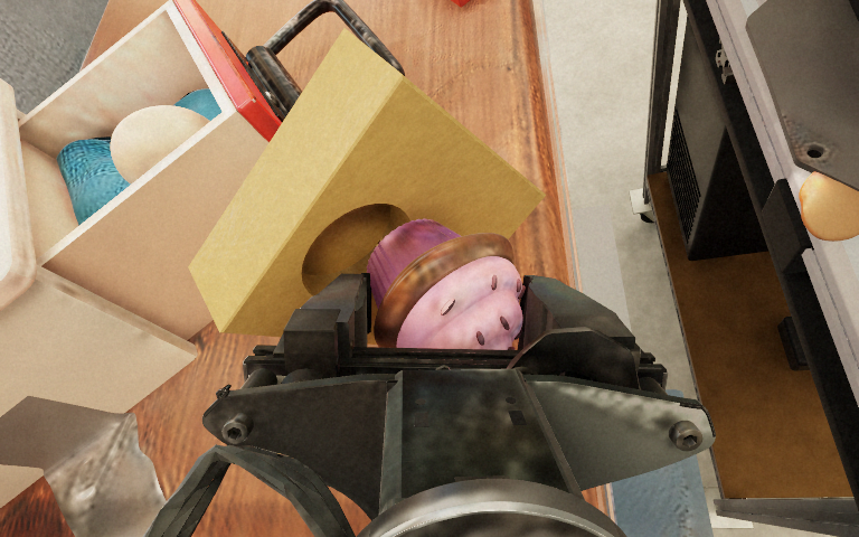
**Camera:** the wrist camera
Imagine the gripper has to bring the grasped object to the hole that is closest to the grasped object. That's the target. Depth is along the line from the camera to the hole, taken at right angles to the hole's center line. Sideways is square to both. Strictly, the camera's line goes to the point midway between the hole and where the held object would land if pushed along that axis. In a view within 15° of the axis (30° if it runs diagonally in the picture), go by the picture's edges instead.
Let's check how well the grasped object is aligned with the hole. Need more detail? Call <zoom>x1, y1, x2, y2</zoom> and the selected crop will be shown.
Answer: <zoom>260, 130, 540, 410</zoom>
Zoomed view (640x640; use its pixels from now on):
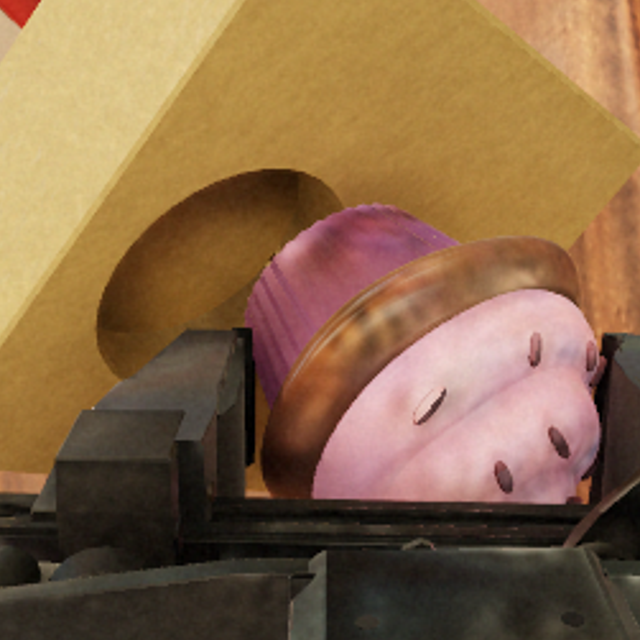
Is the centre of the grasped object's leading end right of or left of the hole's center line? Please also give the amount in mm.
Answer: right, 11.8 mm
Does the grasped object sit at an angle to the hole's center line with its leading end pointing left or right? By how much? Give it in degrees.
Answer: right, 1°
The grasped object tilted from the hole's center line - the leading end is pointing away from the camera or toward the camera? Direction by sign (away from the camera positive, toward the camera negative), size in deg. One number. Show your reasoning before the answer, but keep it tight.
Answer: Leading end at (329, 279)
30 mm back along its center line: (445, 422)
If it were straight, that would be at (447, 416)
The difference has a component of 3.7 px away from the camera
At about 3.17 px/mm, that's 3.7 / 3.17 = 1.2 mm
Its rear end leans asin(1.2 / 30) = 2° that way, so its leading end points toward the camera
So: -2
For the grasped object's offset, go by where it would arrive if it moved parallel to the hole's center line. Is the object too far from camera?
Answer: Yes
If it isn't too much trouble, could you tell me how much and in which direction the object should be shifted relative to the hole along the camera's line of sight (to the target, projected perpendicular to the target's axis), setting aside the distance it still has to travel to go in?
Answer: 13.1 mm toward the camera
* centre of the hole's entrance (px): (228, 286)
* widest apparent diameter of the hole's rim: 286 px
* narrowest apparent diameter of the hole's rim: 176 px
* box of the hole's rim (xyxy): [96, 168, 346, 392]
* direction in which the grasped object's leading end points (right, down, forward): [-0.56, -0.67, 0.49]
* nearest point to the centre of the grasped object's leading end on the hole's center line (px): (231, 290)
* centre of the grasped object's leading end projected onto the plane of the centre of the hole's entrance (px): (326, 276)
